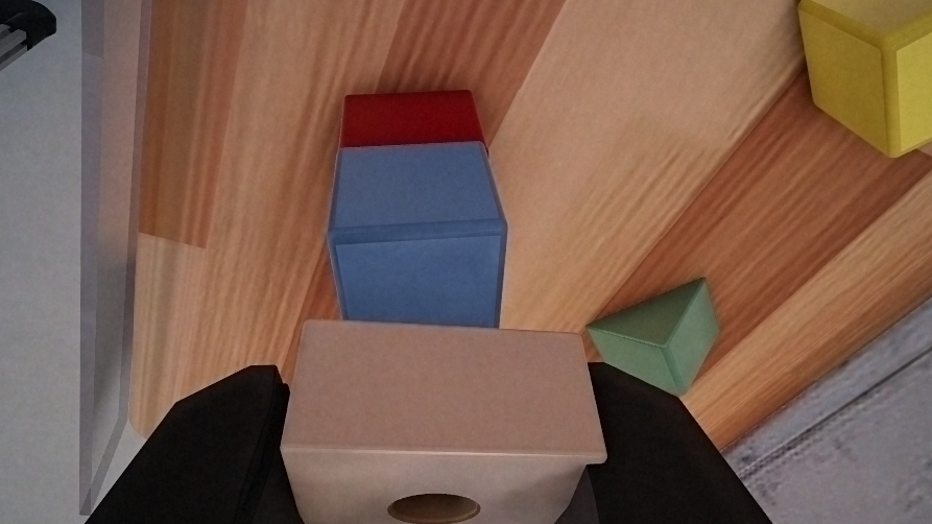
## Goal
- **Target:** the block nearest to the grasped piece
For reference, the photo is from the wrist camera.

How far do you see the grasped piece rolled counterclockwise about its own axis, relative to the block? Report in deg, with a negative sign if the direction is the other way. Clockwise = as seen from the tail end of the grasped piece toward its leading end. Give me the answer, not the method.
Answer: -6
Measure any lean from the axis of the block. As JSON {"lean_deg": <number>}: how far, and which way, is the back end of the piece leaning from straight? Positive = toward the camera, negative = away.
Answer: {"lean_deg": -8}
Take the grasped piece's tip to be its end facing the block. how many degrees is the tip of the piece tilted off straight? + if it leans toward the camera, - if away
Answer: +8°
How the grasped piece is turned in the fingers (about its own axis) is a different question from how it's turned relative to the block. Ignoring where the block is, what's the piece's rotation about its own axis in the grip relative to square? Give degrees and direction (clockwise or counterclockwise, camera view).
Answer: 8° clockwise
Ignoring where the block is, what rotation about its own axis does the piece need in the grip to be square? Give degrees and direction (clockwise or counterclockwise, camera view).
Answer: 8° counterclockwise
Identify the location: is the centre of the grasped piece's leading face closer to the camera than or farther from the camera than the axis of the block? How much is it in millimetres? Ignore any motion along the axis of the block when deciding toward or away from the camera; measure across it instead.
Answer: 22.2 mm closer
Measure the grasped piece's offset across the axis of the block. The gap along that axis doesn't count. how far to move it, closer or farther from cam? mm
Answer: farther, 22.2 mm
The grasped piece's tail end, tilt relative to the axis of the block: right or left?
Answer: left
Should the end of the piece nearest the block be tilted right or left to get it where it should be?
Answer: left
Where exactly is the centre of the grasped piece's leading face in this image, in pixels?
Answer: (432, 393)
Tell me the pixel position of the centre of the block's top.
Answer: (424, 362)
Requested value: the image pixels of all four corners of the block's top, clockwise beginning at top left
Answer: (324, 235), (510, 224), (490, 445), (366, 455)
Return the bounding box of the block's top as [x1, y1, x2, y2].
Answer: [324, 224, 510, 455]
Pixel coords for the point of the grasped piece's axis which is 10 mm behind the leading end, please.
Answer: (433, 472)
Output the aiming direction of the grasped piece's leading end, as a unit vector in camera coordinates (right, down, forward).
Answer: [-0.02, -0.77, 0.63]
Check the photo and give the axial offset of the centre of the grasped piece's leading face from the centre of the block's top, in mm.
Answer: 24.1
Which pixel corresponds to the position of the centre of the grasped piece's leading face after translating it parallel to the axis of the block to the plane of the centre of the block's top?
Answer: (421, 269)
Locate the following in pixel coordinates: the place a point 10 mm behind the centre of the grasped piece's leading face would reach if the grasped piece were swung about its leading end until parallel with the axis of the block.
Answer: (439, 466)
